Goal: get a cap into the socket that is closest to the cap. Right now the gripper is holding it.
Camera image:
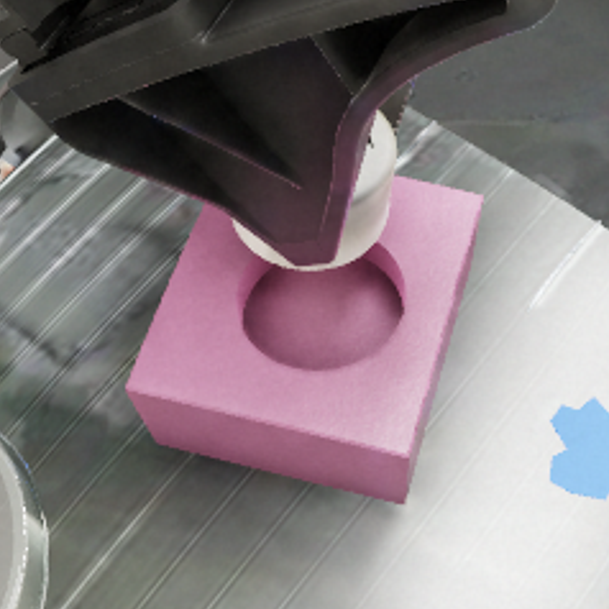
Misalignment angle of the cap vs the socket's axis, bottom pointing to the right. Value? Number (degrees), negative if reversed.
-6.1
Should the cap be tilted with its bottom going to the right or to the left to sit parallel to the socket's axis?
Right
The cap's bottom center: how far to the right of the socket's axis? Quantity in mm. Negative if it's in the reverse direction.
-0.6
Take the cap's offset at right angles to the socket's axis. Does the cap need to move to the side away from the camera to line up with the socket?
No
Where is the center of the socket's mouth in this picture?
[320, 294]
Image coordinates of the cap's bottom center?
[309, 204]
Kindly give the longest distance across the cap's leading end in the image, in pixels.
157
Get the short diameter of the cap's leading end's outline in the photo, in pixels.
126
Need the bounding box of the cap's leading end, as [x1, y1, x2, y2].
[230, 144, 387, 270]
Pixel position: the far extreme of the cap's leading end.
[304, 144]
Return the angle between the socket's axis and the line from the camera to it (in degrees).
31.3
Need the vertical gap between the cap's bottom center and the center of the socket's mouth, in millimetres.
6.8
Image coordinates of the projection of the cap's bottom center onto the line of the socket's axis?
[319, 280]
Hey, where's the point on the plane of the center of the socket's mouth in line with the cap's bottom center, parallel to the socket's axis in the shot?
[311, 219]
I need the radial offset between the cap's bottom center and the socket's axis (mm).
23.6
